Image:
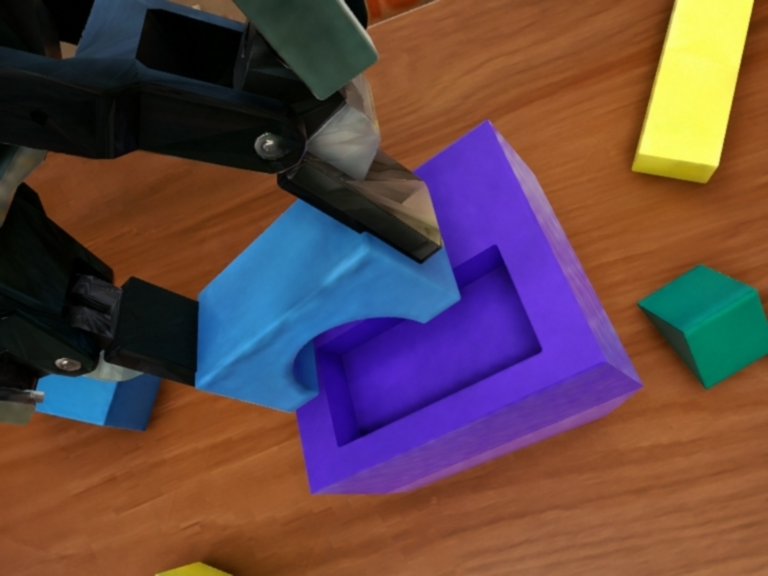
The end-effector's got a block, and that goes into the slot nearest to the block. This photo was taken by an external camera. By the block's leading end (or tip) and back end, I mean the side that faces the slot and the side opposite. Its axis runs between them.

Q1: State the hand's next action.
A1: Swing the block's back end 10.6° nearer to the camera, pivoting on its leading end. Shift the block 0.3 cm toward the bottom of the picture and 1.2 cm nearer to the camera. Then push it straight in.
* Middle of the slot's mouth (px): (414, 349)
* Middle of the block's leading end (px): (359, 315)
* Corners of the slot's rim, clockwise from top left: (316, 348), (496, 243), (543, 351), (338, 448)
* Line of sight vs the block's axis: 51.4°
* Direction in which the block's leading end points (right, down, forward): [0.69, 0.34, 0.64]
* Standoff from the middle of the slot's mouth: 1.1 cm
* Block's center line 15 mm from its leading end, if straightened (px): (321, 300)
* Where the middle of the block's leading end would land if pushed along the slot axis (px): (383, 324)
